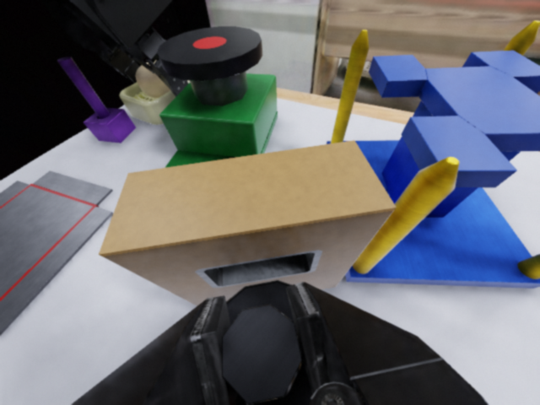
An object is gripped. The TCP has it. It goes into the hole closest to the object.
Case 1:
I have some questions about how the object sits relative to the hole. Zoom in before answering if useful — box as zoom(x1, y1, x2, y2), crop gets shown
zoom(140, 145, 400, 405)
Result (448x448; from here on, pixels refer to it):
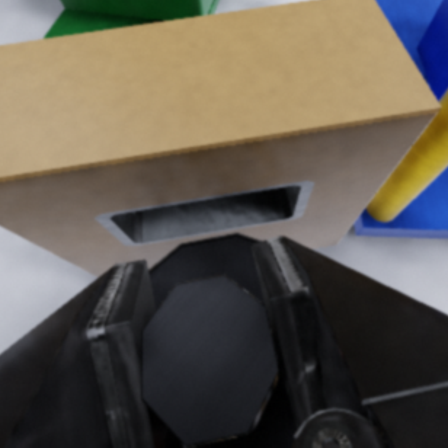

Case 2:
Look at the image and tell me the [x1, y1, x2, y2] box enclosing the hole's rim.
[107, 184, 302, 244]

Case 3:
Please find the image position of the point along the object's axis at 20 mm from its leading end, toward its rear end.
[225, 332]

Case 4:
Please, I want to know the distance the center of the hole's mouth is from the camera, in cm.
11.8 cm

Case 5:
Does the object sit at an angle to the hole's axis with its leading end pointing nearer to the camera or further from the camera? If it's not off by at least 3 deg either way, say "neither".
Further

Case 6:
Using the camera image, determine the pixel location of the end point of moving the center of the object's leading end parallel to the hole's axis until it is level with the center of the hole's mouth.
[210, 217]

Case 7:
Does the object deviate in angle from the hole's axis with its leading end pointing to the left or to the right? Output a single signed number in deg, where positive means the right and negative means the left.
-1

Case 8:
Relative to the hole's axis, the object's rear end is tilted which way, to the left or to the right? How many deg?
1 deg right

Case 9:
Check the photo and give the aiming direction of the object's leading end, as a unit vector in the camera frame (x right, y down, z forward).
[-0.15, -0.73, 0.67]

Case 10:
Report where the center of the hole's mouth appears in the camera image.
[210, 217]

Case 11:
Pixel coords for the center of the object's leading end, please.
[214, 254]

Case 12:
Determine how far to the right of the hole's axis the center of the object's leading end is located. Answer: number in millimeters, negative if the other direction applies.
0

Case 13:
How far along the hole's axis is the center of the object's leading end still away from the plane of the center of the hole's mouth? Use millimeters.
11 mm
